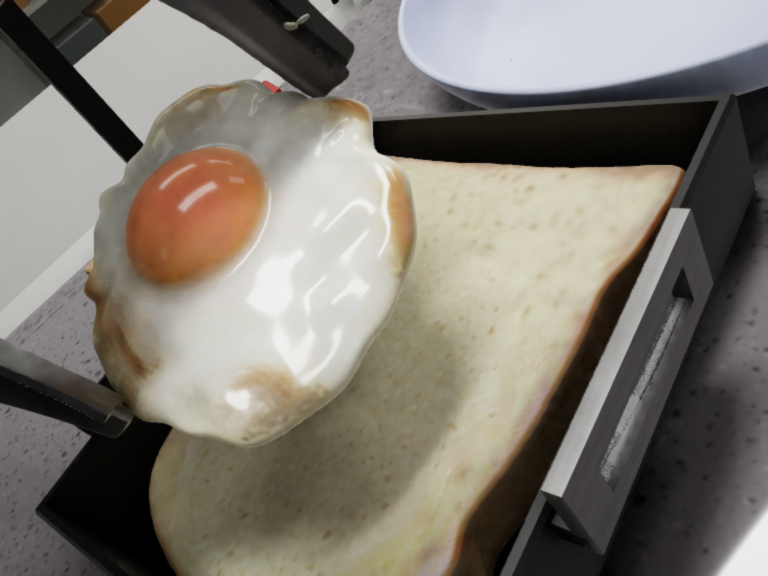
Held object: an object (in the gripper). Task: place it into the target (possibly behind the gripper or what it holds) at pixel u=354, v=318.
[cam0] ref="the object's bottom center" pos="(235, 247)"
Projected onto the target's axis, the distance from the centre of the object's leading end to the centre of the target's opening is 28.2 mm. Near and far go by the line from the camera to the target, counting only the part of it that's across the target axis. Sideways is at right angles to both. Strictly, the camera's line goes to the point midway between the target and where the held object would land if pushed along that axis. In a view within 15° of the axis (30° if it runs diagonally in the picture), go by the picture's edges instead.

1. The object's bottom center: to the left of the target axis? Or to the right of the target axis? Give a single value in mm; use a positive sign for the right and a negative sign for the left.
-10.5
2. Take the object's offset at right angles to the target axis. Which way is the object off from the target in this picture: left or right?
left
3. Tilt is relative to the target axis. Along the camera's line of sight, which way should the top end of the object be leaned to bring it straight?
Away from the camera
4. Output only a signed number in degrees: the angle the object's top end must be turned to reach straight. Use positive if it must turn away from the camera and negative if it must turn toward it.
14
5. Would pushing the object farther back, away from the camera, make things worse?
Yes
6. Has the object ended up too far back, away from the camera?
Yes
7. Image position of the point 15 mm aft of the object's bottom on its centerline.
(198, 213)
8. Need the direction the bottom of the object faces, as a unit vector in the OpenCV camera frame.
[0.39, 0.47, 0.79]
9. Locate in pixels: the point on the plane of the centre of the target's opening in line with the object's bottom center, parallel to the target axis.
(299, 317)
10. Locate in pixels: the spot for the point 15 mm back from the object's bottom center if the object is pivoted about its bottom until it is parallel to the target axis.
(195, 204)
